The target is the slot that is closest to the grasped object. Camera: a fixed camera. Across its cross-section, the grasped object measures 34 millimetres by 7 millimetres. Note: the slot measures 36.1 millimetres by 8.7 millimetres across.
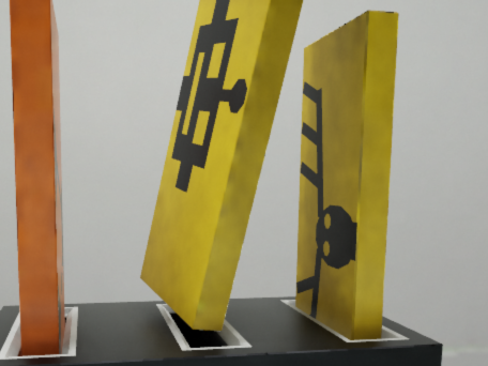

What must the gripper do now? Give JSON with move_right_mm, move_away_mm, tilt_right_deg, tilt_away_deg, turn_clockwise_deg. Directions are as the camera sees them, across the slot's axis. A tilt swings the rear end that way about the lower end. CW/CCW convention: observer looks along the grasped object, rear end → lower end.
{"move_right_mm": 4.8, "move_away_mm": 0.3, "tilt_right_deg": -12, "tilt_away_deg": 4, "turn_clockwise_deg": 13}
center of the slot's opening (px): (197, 322)
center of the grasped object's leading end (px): (176, 302)
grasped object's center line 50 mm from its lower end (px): (227, 79)
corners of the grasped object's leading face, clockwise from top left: (139, 278), (164, 281), (222, 332), (191, 329)
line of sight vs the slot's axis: 76°
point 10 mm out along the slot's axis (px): (197, 279)
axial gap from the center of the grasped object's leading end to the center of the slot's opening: 4.7 mm
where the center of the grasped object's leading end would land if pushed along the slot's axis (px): (176, 322)
